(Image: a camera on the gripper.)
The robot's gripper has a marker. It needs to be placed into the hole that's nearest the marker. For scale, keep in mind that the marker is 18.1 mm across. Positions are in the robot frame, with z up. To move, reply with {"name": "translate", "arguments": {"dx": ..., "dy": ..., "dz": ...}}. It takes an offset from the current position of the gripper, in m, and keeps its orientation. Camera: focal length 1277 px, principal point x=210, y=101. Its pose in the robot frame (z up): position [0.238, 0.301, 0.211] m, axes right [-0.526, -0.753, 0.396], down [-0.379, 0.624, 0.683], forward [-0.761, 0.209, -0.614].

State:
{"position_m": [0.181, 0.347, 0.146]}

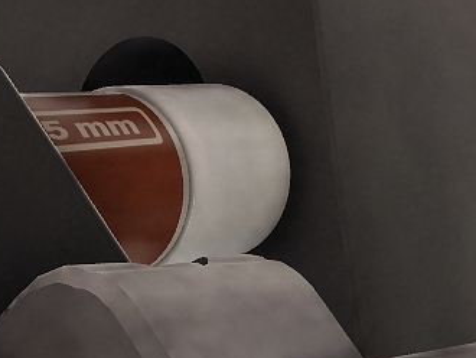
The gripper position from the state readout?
[0.181, 0.347, 0.146]

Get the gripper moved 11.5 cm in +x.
{"name": "translate", "arguments": {"dx": 0.115, "dy": 0.000, "dz": 0.000}}

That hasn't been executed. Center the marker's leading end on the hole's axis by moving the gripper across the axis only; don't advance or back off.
{"name": "translate", "arguments": {"dx": 0.001, "dy": 0.005, "dz": -0.011}}
